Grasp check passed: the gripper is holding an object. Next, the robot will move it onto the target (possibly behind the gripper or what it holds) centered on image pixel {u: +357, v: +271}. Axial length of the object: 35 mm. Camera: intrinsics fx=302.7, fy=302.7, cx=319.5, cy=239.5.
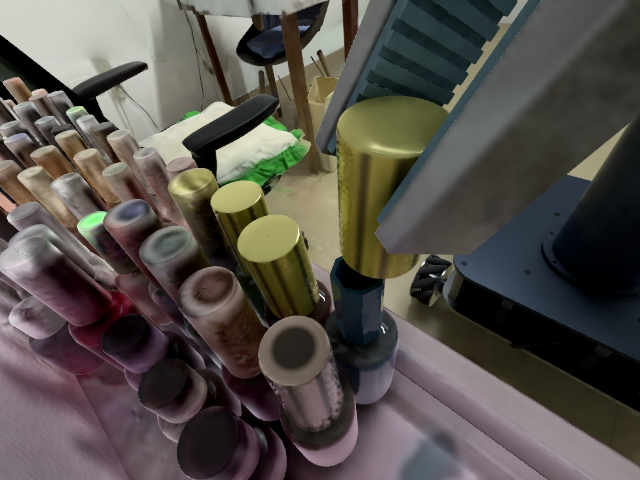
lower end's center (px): (379, 245)
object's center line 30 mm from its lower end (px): (392, 147)
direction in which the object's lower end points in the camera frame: [0.07, 0.63, 0.77]
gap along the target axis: 10.6 mm
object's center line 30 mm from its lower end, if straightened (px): (384, 141)
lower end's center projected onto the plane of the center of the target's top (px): (378, 270)
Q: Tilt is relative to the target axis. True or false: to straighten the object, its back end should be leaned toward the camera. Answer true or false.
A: false
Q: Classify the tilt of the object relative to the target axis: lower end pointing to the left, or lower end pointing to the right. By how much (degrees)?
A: left, 3°
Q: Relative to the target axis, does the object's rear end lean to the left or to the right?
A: right
